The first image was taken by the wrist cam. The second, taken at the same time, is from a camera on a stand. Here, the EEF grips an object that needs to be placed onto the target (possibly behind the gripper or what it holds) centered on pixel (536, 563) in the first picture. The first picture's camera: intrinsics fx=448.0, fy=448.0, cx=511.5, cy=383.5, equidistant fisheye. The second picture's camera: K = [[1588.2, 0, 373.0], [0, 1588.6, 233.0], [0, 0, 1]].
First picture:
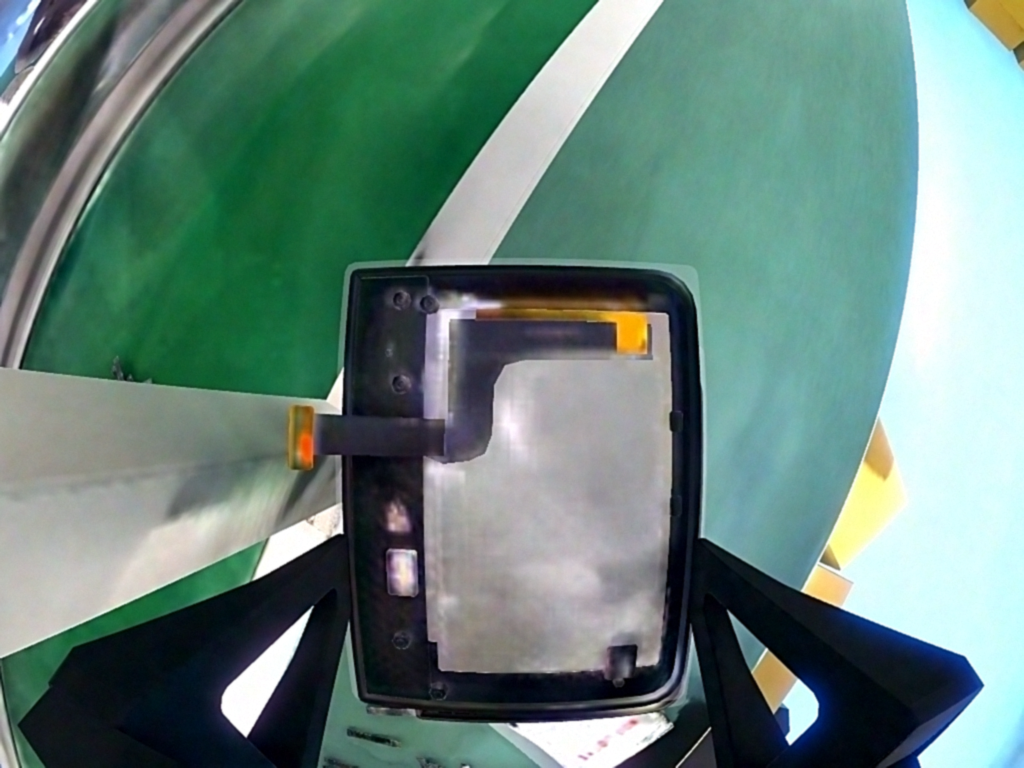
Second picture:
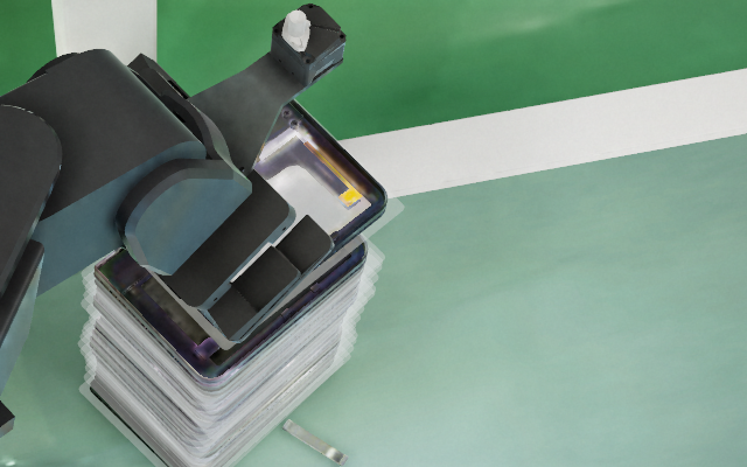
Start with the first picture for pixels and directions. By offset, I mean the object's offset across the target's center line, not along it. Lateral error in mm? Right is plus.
-4.4 mm

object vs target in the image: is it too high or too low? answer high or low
high

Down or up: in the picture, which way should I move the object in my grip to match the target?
down
